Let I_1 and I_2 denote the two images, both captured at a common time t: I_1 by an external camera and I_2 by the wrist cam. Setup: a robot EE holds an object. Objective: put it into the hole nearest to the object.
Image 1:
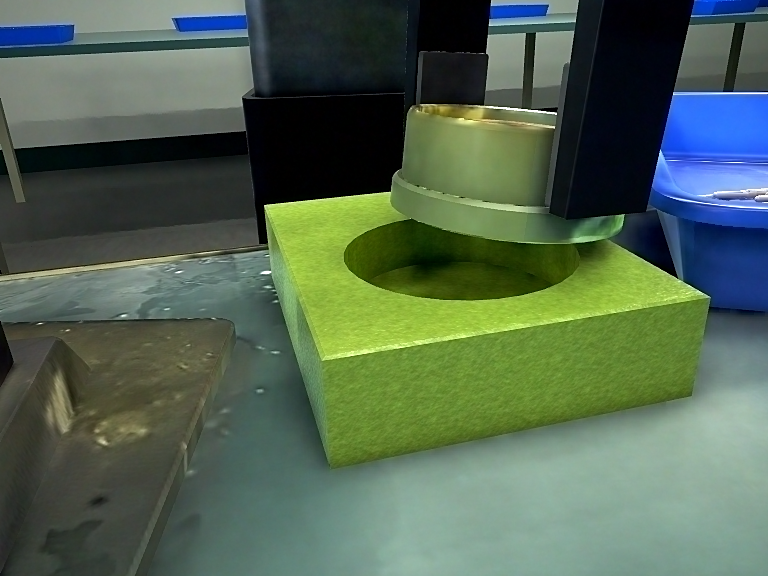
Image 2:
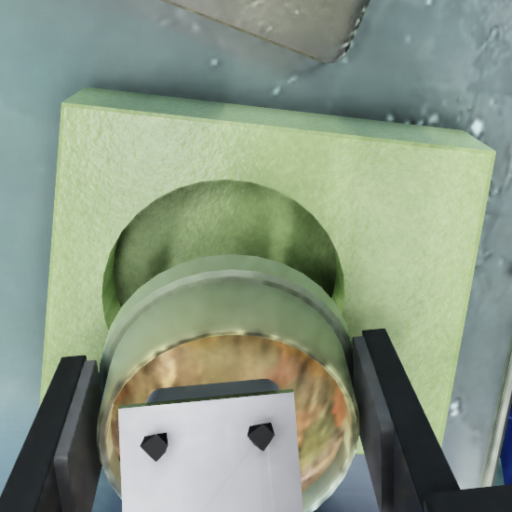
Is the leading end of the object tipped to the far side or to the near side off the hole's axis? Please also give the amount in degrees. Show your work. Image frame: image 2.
Leading end at (229, 362)
10 mm back along its center line: (229, 385)
If it were straight, that would be at (228, 381)
The difference has a component of 3.9 px to the far side
At about 3.21 px/mm, that's 3.9 / 3.21 = 1.2 mm
Its back end leans asin(1.2 / 10) = 7° that way, so its leading end points to the near side
So: near side, 7 degrees

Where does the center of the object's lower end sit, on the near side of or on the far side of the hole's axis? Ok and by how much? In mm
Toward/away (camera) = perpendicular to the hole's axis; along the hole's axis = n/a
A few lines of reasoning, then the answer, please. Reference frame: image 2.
Image 2: leading end at (229, 362), hole at (224, 296)
Image 1: leading end at (502, 213), hole at (459, 250)
Let g be the gap along the axis, d the offset away from image 2's camera, and s the offset to the right in image 2
s ≈ 2.2 mm
In image 2 it looks 19.0 mm out along the axis: 0.43 g + 0.9 d - 0.01 s = 19.0
In image 1 it looks 12.2 mm out along the axis: 0.93 g + 0.16 d + 0.32 s = 12.2
Solving: g = 9.5 mm, d = 16.6 mm
So: far side, 16.6 mm

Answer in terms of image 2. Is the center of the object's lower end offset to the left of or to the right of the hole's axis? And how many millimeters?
right, 2.2 mm

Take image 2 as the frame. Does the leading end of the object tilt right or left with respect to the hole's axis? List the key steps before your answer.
Leading end at (229, 362)
10 mm back along its center line: (229, 385)
If it were straight, that would be at (228, 381)
The difference has a component of 1.0 px right
At about 3.52 px/mm, that's 1.0 / 3.52 = 0.3 mm
Its back end leans asin(0.3 / 10) = 2° that way, so its leading end points left
So: left

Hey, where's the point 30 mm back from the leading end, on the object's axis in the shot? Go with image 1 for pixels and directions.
(516, 119)

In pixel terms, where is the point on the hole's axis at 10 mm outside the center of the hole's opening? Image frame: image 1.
(459, 221)

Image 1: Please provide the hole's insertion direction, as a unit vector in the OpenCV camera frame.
[0.03, 0.91, 0.41]

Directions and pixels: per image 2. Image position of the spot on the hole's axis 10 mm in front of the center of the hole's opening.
(223, 311)

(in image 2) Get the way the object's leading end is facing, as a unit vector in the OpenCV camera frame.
[-0.08, -0.30, 0.95]

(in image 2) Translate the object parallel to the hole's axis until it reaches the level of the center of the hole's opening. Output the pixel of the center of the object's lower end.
(229, 346)

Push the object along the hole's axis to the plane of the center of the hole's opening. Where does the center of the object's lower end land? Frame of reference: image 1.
(501, 241)

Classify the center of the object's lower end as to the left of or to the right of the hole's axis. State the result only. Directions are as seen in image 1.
right

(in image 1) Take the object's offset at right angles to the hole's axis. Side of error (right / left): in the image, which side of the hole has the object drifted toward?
Right
